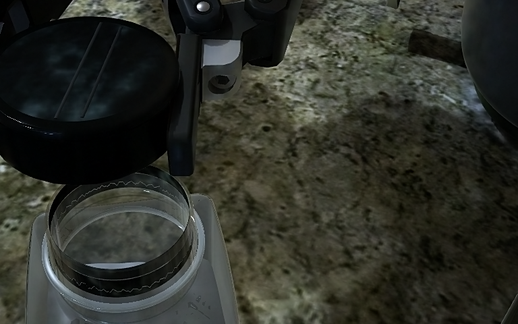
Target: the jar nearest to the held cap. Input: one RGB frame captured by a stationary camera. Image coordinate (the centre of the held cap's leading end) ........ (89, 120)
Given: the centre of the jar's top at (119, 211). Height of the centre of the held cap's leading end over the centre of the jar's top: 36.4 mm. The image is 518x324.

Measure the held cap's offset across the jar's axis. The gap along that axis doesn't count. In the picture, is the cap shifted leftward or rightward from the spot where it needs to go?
It's shifted leftward.

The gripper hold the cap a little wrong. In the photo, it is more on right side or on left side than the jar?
Left side

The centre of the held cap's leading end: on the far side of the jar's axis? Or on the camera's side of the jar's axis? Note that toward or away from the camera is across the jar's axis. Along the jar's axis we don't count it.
far side

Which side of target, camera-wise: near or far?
Far.

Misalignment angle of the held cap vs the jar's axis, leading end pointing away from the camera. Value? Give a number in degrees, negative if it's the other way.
-2

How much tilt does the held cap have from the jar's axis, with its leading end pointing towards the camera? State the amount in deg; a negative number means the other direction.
2

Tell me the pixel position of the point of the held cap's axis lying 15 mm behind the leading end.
(82, 79)

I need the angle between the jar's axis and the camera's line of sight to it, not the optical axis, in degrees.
41°

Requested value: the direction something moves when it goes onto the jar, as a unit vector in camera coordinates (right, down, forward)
[-0.04, 0.70, 0.72]

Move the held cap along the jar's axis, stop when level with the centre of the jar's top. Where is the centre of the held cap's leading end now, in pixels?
(103, 201)
